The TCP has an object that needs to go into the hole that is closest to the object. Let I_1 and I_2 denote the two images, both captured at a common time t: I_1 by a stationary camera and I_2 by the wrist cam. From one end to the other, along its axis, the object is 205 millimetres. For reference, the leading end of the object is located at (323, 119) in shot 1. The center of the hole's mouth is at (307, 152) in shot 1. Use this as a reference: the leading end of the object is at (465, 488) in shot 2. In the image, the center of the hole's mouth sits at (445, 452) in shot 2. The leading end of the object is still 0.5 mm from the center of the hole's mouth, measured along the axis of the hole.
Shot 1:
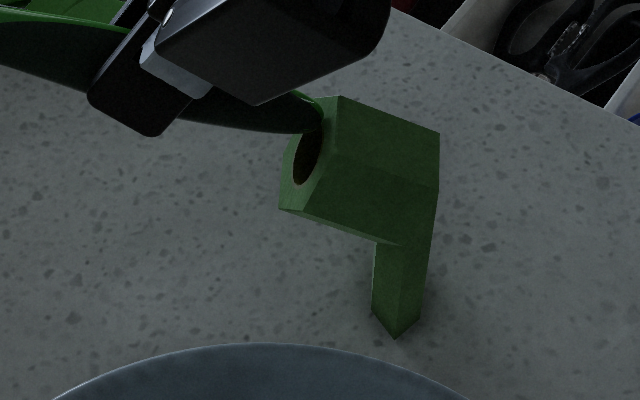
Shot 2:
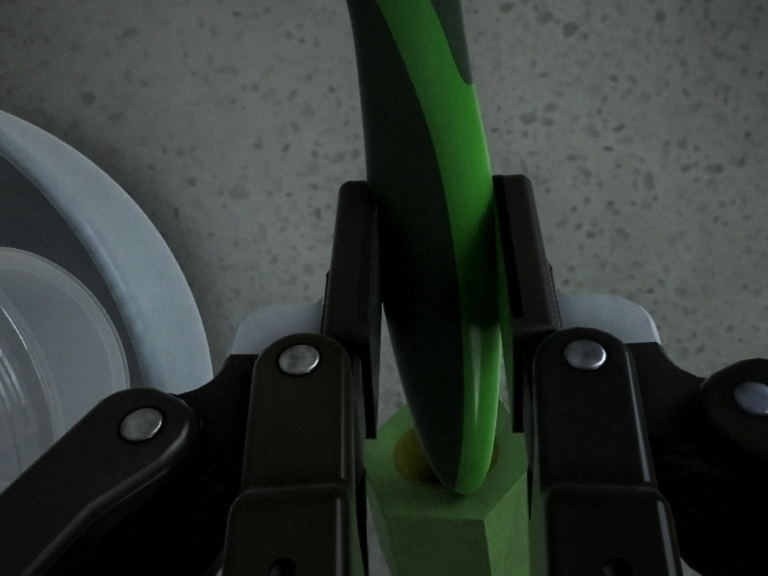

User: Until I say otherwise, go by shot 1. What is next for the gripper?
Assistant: Swing the object's rear end 5° up in the image and 5° closer to the camera, pivoting on its leading end. Move the object 10.1 mm down in the image and 4.2 mm farther from the camera. Then guide it straight in.

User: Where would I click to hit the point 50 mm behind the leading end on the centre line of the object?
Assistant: (146, 73)

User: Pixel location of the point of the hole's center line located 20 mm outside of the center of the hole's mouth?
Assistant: (242, 129)

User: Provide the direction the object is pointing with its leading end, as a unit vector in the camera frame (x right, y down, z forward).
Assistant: [0.93, 0.23, 0.28]

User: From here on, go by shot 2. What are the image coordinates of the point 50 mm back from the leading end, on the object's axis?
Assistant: (434, 255)

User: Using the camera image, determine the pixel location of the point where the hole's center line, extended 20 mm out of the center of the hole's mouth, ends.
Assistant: (433, 379)

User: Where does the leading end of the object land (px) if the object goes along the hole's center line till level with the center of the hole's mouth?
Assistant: (465, 489)

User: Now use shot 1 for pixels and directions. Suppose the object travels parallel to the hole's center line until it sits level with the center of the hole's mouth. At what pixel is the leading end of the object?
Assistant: (324, 120)
